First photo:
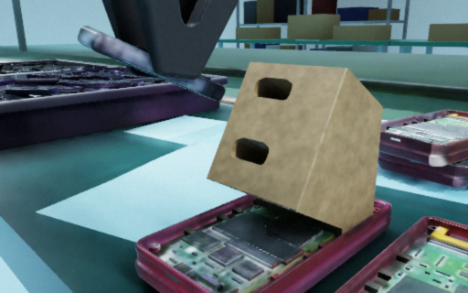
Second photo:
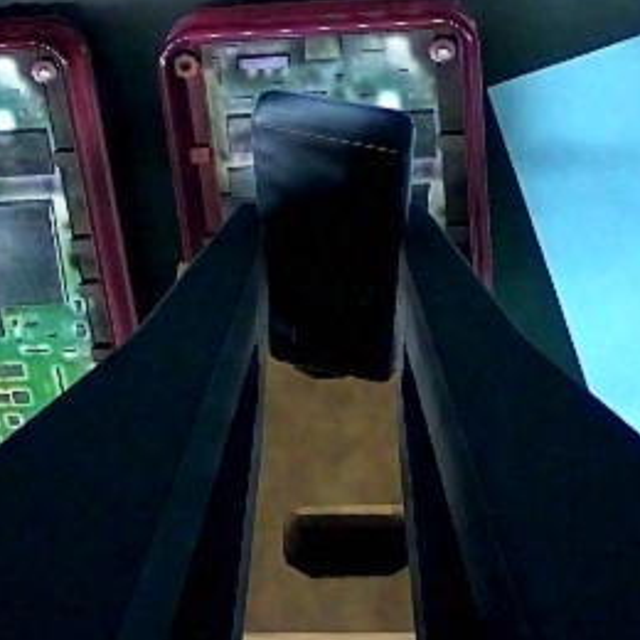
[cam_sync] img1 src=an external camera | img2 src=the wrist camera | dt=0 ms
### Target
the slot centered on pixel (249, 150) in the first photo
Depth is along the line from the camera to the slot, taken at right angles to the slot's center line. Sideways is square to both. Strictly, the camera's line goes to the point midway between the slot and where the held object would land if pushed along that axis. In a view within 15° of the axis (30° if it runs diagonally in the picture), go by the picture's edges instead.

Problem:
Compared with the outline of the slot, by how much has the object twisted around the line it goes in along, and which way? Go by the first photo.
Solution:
Clockwise, 12°.
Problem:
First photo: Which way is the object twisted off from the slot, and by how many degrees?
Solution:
Clockwise, 12°
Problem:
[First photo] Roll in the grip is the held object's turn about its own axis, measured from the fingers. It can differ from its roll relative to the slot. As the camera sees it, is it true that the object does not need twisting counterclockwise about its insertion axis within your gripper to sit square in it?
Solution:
No
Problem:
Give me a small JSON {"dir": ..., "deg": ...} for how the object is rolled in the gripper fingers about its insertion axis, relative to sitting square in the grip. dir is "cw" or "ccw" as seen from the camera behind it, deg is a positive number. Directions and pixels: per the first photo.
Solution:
{"dir": "cw", "deg": 13}
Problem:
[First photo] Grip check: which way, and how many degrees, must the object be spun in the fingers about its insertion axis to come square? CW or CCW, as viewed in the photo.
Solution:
CCW 13°
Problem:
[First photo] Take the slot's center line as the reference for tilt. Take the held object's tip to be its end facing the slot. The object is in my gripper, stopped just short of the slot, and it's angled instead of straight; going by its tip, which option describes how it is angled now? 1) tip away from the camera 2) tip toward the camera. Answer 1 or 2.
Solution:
2
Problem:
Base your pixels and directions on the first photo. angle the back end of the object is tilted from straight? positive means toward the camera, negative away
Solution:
-5°
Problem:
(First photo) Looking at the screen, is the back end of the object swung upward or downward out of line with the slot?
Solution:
downward
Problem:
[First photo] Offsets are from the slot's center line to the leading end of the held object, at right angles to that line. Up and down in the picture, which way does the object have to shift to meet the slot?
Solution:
Down
